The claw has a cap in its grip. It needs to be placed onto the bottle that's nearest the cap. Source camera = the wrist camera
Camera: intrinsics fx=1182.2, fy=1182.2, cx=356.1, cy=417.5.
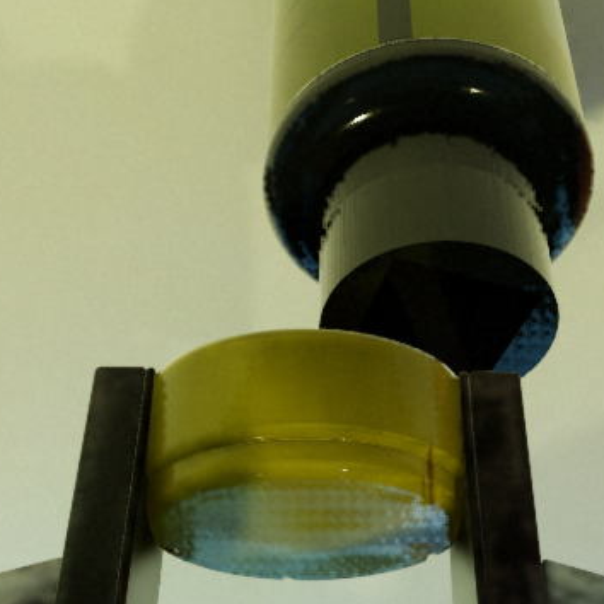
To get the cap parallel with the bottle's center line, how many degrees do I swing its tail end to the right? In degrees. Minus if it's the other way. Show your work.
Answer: Leading end at [306, 406]
10 mm back along its center line: [306, 479]
If it were straight, that would be at [305, 470]
The difference has a component of 0.6 px to the left
At about 8.23 px/mm, that's 0.6 / 8.23 = 0.1 mm
Its tail end leans asin(0.1 / 10) = 1° that way, so its leading end points to the right
=> +1

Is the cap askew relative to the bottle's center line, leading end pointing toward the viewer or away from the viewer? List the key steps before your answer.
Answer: Leading end at [306, 406]
10 mm back along its center line: [306, 479]
If it were straight, that would be at [305, 470]
The difference has a component of 11.3 px away from the viewer
At about 4.84 px/mm, that's 11.3 / 4.84 = 2.3 mm
Its tail end leans asin(2.3 / 10) = 13° that way, so its leading end points toward the viewer
=> Toward

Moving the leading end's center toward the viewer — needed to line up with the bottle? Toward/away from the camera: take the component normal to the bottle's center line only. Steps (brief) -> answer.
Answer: Leading end at [306, 406], bottle at [438, 328]
Gap along the axis ≈ 15.3 mm
Pushed straight on, it lands at [308, 317]
Its miss has a component of 15.9 px toward the viewer
Scale that way ≈ 5.08 px/mm
Offset = 15.9 / 5.08 = 3.1 mm
=> No
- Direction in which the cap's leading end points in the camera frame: [-0.01, -0.91, 0.42]
